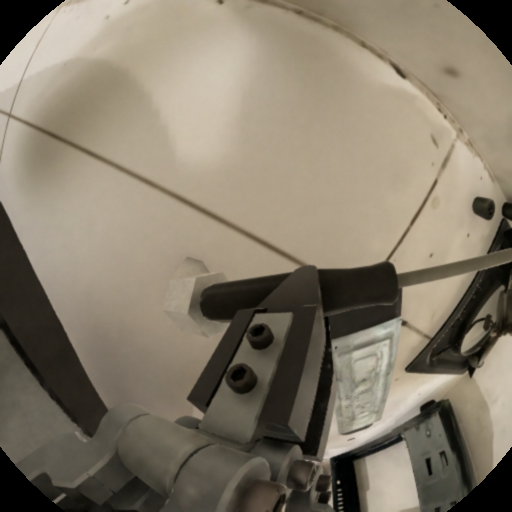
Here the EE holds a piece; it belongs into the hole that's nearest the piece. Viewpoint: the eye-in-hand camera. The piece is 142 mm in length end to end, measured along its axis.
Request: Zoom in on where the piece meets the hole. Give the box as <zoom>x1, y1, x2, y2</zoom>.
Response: <zoom>150, 220, 380, 450</zoom>
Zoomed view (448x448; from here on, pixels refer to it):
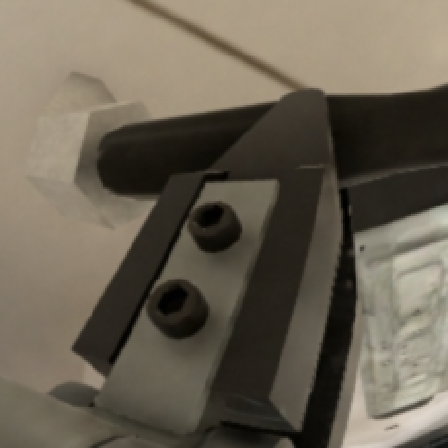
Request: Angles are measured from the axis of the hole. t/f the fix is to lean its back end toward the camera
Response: true
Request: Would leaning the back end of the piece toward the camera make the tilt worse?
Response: No
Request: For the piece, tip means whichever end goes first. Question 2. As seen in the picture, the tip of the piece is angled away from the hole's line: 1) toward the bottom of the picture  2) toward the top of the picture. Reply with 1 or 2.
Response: 1
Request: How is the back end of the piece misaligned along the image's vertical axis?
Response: Tilted up
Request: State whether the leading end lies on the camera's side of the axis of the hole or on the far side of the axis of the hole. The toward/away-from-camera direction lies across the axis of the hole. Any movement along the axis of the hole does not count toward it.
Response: Camera's side
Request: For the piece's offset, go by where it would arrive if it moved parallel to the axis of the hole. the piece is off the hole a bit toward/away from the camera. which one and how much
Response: toward, 9.0 mm
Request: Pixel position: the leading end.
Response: (114,163)
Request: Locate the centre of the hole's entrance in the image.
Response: (128,163)
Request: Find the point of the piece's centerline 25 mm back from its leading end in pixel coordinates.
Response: (206,156)
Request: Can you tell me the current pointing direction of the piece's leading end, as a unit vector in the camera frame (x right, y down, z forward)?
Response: [-0.89, 0.17, 0.42]
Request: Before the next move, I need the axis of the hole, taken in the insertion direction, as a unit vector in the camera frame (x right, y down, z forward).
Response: [-0.76, 0.13, 0.64]
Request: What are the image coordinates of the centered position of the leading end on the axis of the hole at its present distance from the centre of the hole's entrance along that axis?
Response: (142,163)
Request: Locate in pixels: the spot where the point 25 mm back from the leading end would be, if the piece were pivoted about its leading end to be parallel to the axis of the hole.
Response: (189,165)
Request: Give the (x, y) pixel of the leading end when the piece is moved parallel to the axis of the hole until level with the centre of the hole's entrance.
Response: (100,162)
